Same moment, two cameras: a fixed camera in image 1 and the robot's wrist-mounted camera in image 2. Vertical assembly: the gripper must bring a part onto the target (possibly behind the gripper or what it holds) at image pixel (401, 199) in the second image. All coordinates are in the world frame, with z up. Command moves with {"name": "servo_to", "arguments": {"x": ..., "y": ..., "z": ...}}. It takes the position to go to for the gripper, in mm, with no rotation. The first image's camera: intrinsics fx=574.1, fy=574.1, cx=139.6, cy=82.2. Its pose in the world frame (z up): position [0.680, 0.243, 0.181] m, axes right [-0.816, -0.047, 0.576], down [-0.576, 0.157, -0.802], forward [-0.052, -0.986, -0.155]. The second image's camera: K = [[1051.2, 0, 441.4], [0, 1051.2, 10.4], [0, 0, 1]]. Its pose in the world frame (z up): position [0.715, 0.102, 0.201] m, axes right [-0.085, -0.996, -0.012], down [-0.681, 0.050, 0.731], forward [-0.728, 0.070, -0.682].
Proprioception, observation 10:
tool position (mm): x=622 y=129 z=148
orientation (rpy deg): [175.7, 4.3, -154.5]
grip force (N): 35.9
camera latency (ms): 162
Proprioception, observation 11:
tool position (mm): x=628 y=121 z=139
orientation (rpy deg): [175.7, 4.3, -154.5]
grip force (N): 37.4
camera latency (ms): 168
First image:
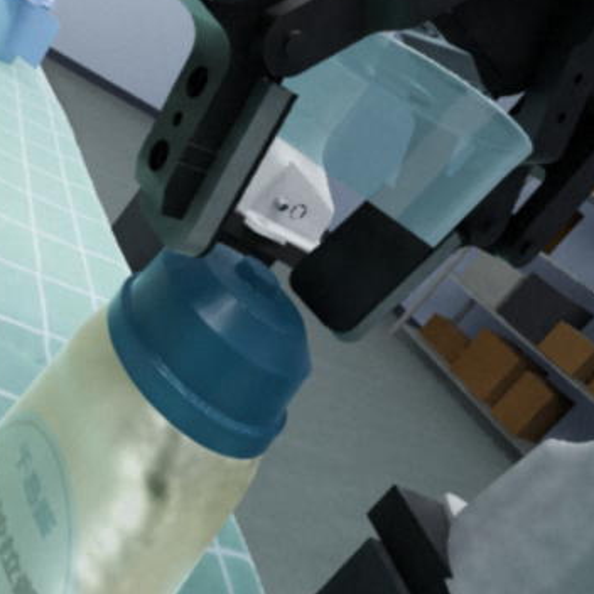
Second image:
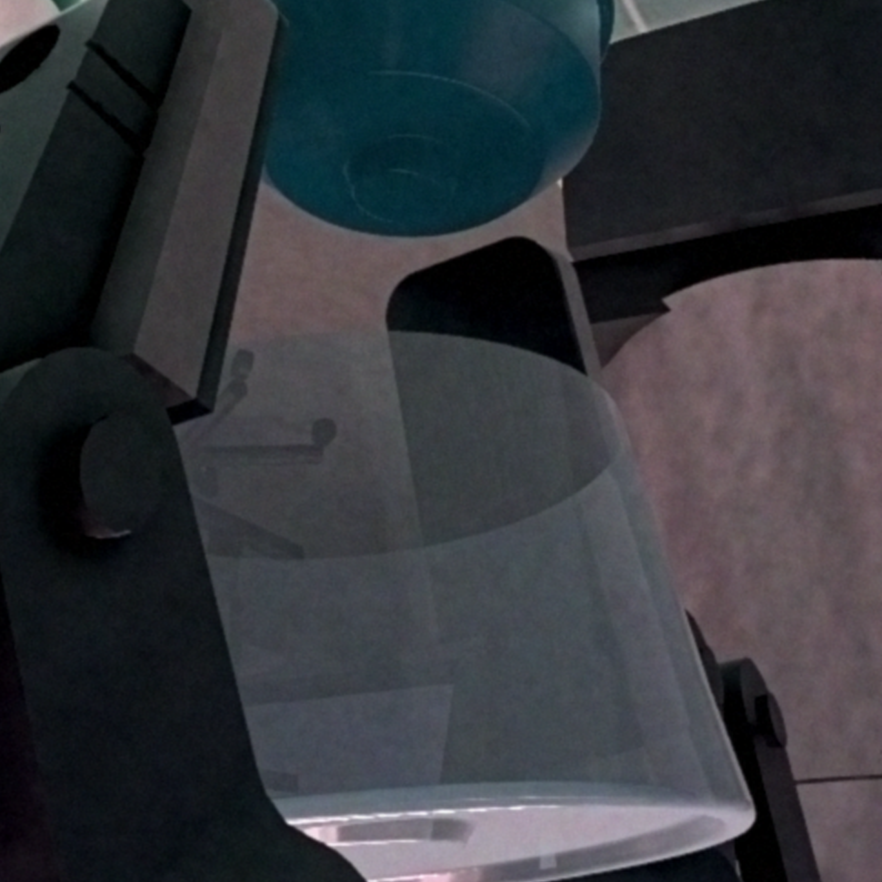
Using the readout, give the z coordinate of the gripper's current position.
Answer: 139
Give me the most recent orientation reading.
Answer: [175.7, 4.3, -154.5]
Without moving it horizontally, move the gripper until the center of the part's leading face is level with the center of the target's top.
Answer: {"name": "servo_to", "arguments": {"x": 628, "y": 121, "z": 111}}
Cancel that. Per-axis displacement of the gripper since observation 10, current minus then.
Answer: x=6 y=-8 z=-9
